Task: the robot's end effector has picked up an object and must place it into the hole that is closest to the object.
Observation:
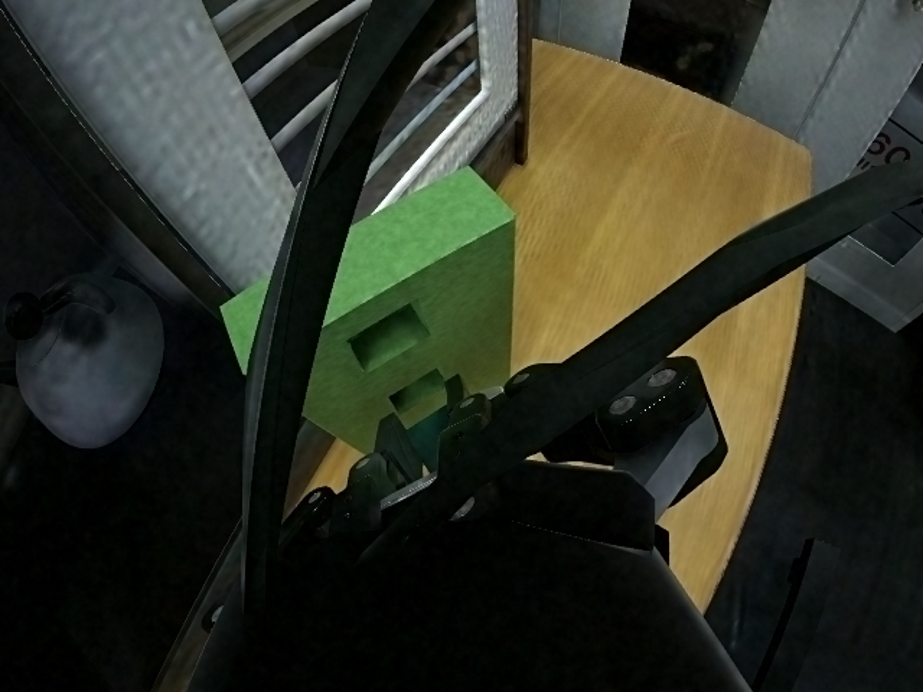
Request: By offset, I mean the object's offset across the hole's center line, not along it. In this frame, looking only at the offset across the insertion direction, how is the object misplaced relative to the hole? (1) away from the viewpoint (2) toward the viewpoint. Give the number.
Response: 2
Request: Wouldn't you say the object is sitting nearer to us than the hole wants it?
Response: Yes
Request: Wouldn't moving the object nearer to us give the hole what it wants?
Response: No
